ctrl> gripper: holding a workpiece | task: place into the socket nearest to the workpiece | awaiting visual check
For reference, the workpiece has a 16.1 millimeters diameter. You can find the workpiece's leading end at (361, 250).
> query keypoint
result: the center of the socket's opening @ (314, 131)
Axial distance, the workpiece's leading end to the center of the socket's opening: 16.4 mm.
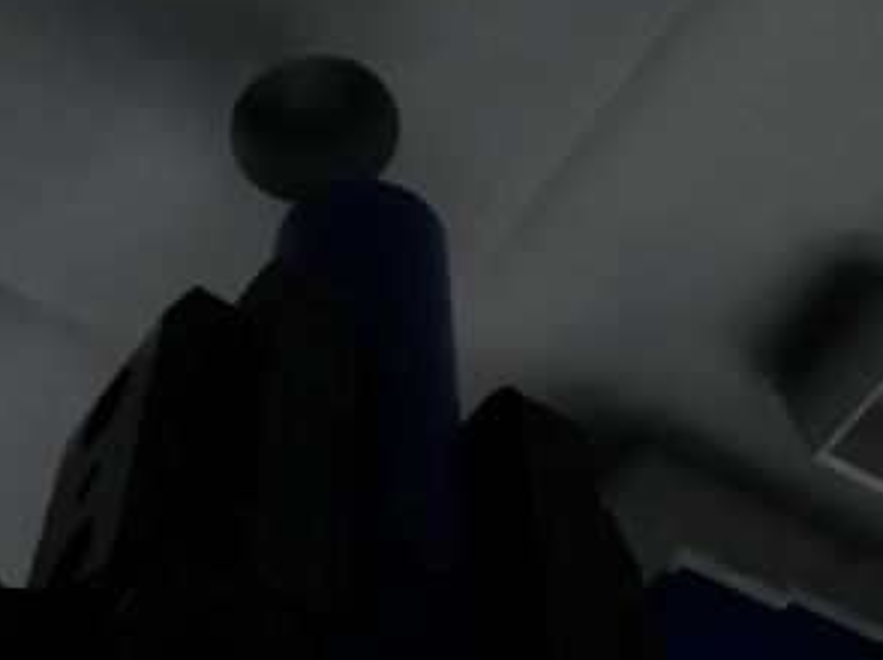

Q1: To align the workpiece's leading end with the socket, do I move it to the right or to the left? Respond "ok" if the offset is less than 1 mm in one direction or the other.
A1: left

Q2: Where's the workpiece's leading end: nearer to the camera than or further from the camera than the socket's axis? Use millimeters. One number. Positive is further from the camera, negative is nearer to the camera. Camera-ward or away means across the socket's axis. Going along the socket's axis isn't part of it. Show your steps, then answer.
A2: Leading end at (361, 250), socket at (314, 131)
Gap along the axis ≈ 16.4 mm
Pushed straight in, it lands at (345, 162)
Its miss has a component of 35.8 px further from the camera
Scale that way ≈ 8.65 px/mm
Offset = 35.8 / 8.65 = 4.1 mm
Final answer: 4.1

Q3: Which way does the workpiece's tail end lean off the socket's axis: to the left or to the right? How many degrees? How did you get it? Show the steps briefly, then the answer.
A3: Leading end at (361, 250)
30 mm back along its center line: (360, 461)
If it were straight, that would be at (398, 460)
The difference has a component of 38.5 px to the left
At about 12.9 px/mm, that's 38.5 / 12.9 = 3.0 mm
Its tail end leans asin(3.0 / 30) = 6° that way, so its leading end points to the right
Final answer: 6 deg left
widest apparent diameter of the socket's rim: 169 px
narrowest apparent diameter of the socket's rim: 146 px
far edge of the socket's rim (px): (327, 202)
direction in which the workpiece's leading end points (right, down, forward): [-0.03, -0.45, 0.89]
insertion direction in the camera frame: [-0.13, -0.45, 0.88]
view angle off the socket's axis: 29 deg
